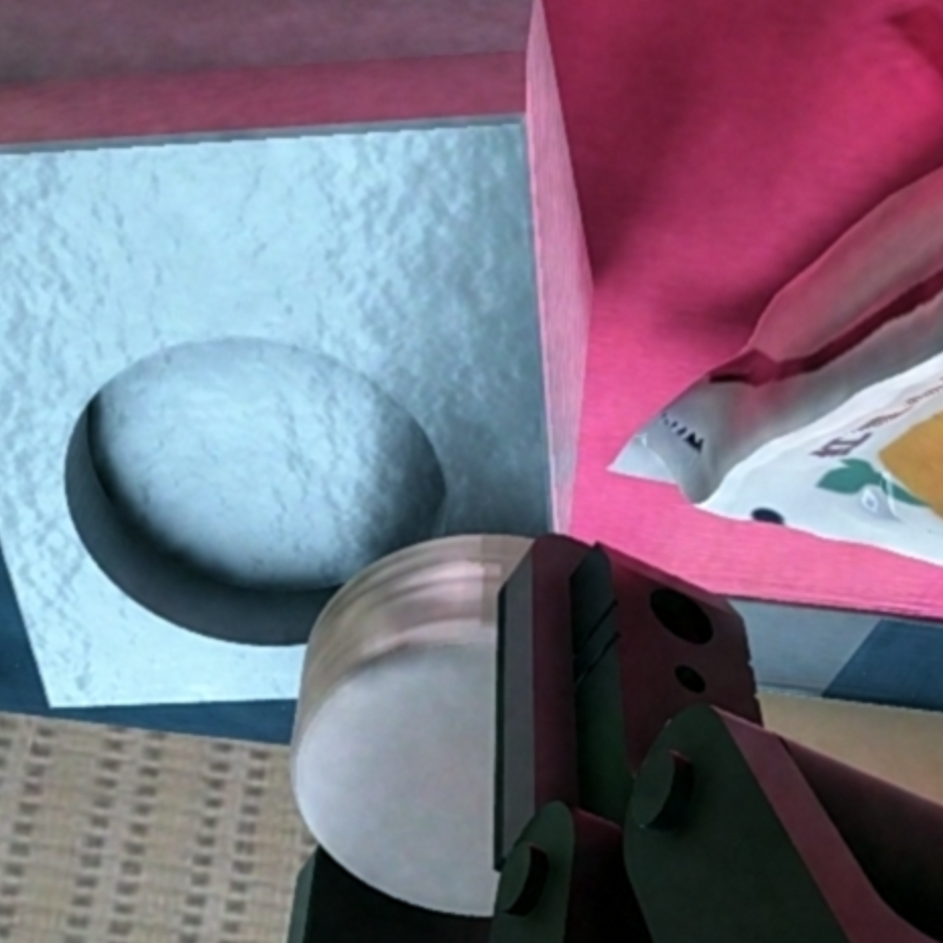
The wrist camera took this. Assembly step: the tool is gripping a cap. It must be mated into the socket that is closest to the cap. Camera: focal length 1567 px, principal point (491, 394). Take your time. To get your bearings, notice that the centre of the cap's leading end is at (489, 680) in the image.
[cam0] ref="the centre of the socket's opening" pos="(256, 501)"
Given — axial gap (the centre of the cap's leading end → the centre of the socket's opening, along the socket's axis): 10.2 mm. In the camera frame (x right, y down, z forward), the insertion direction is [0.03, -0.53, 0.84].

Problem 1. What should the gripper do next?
Move the cap 28 mm to the left and 12 mm toward the viewer. Then push it straight in.
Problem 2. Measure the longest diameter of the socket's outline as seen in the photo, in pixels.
386 px
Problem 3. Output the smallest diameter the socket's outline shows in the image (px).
305 px
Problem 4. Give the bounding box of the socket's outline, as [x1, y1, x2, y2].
[64, 335, 447, 646]
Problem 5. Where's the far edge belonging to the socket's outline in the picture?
(243, 644)
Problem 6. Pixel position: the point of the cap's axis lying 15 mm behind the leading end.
(485, 781)
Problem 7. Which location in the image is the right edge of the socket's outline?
(445, 526)
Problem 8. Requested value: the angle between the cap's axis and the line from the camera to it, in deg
42 degrees
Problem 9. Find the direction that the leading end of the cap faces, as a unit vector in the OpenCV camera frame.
[0.03, -0.53, 0.85]
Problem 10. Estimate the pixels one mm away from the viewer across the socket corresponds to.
7.3
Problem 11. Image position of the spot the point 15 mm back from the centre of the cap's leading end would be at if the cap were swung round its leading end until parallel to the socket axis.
(485, 782)
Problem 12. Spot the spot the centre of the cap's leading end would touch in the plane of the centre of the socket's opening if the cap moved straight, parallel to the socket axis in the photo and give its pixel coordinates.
(492, 618)
